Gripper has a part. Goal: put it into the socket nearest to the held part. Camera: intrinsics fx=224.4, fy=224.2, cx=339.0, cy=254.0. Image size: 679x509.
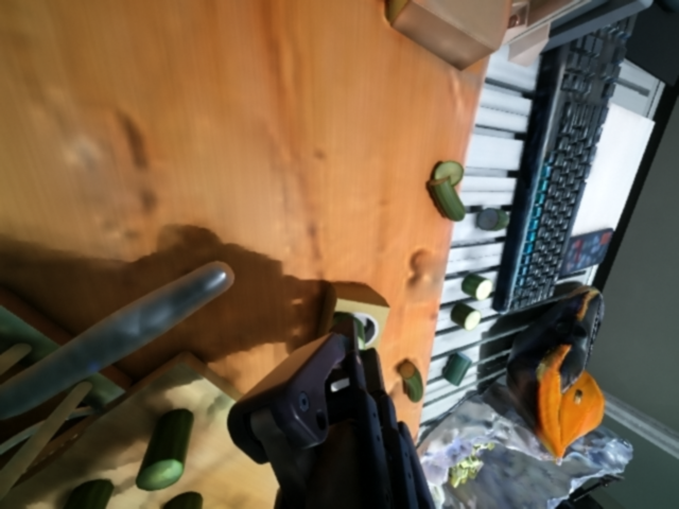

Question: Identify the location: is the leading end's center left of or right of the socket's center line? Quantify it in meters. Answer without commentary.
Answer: Left, 0.009 m
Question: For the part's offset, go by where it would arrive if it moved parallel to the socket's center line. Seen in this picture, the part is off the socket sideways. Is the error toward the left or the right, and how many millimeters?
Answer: Toward the left, 9 mm
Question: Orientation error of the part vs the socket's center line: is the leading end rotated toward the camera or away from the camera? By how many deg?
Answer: Toward, 2°
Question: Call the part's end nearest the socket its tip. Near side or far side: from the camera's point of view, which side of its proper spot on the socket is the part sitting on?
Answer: Near side
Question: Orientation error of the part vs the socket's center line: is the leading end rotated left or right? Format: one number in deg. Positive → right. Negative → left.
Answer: 9
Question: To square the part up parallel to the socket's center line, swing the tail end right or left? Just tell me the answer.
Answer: Right
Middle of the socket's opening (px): (357, 331)
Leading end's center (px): (346, 329)
